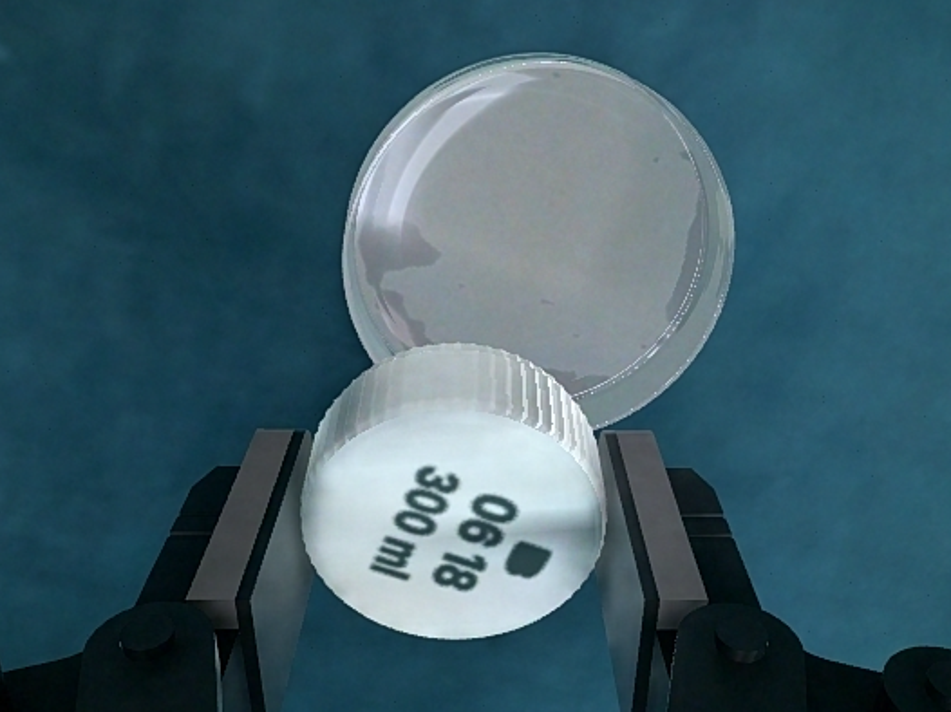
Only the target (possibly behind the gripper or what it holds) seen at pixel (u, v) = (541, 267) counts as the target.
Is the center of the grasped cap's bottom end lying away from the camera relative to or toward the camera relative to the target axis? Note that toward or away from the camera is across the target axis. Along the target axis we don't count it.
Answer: Away
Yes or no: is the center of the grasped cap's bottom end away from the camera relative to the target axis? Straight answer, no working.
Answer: Yes
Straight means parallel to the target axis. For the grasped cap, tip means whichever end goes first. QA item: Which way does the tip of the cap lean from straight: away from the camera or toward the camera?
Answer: The tip leans 5° toward the camera.
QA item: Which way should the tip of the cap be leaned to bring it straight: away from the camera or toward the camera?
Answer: The tip should be leaned 5° away from the camera.
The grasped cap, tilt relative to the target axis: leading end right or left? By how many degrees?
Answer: Right, 6°
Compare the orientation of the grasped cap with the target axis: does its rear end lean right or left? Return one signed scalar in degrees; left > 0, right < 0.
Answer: 6
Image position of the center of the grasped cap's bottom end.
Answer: [456, 457]
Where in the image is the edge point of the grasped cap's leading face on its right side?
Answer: [588, 431]
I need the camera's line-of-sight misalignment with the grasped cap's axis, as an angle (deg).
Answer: 36°
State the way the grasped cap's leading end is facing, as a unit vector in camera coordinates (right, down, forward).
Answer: [-0.01, -0.54, 0.84]
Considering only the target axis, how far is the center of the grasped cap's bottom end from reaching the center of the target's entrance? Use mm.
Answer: 16.4 mm
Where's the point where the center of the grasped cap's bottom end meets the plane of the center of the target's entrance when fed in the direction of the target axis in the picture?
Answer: [449, 408]
